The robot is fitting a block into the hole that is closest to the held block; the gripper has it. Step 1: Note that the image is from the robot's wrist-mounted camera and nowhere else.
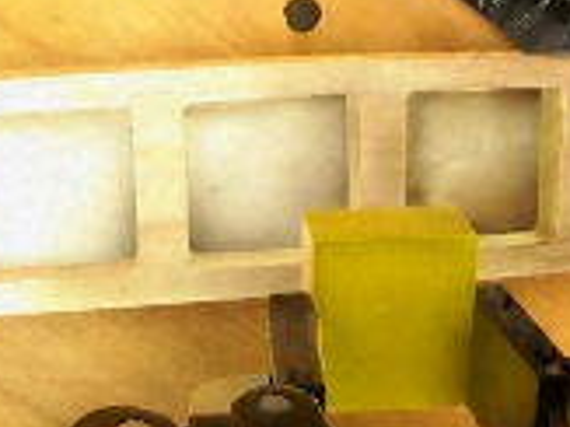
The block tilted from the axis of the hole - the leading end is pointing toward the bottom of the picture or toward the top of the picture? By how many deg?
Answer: up, 4 degrees

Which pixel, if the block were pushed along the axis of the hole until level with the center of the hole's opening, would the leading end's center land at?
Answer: (324, 231)

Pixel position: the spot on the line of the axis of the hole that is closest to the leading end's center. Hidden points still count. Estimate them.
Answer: (315, 232)

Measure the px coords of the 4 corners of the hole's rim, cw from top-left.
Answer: (181, 102), (357, 93), (359, 258), (190, 271)

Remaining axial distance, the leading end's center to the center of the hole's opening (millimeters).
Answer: Hard to tell from nearly end-on: about 38 to 60 mm. A side view would settle it.

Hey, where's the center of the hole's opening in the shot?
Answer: (273, 182)

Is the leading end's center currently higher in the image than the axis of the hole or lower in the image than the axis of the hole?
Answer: lower

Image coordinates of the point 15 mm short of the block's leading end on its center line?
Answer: (393, 324)

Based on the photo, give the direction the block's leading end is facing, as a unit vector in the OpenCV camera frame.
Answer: [-0.04, -0.32, 0.95]

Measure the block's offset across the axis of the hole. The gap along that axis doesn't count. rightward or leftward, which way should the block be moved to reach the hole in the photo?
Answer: leftward

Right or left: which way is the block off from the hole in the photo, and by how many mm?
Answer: Right, 12 mm

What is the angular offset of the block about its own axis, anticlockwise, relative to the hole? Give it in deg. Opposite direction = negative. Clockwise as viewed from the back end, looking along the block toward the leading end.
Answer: -1

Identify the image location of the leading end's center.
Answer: (377, 291)
